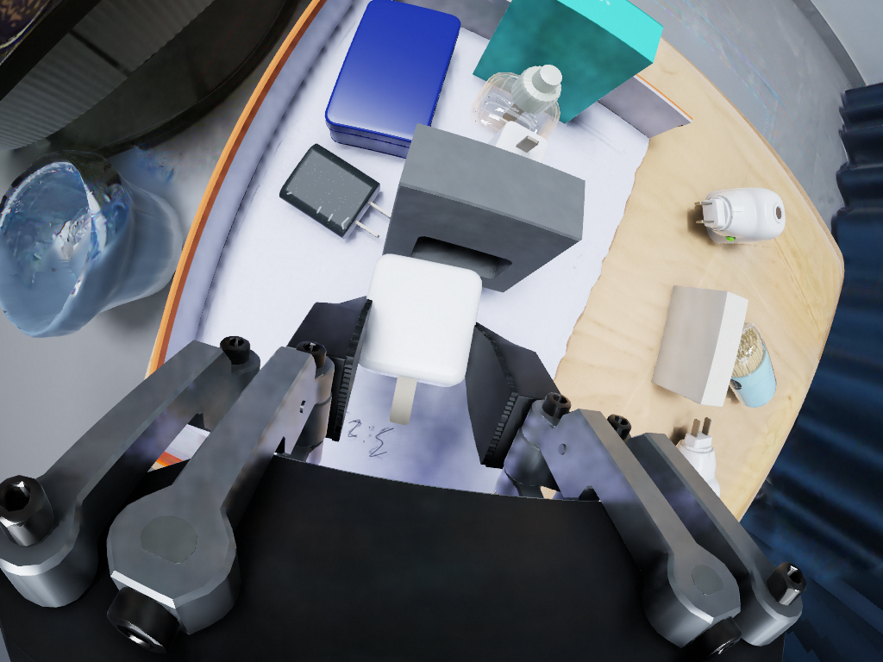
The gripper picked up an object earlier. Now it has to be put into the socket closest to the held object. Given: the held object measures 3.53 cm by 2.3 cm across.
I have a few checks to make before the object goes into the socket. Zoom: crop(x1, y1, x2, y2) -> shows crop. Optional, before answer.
crop(220, 90, 610, 480)
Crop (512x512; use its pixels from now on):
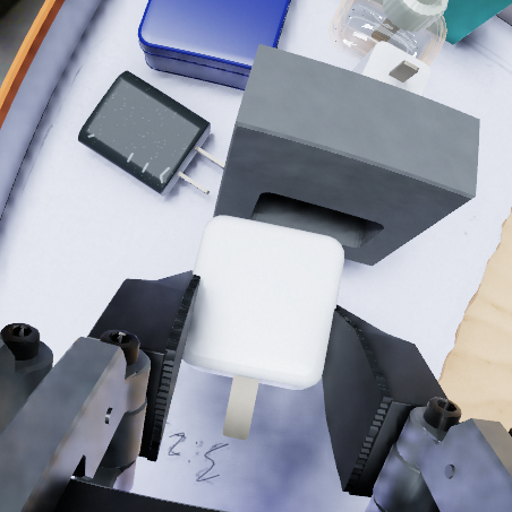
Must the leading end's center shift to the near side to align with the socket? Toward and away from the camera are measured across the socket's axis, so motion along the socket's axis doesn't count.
No
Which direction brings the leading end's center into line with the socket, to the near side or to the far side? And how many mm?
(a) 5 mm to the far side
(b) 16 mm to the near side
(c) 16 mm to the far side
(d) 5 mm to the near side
c
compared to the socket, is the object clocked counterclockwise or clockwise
counterclockwise
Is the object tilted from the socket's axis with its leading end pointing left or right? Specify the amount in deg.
Left, 1 degree
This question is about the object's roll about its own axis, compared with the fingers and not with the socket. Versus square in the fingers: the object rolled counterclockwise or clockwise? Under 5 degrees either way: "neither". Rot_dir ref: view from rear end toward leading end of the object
Counterclockwise
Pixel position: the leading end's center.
(275, 236)
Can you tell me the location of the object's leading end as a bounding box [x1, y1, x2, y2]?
[214, 209, 342, 259]
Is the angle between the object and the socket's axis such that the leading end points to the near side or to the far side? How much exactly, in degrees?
Near side, 1 degree
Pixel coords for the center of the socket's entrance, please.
(315, 222)
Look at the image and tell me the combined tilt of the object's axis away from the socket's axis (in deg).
1 degree
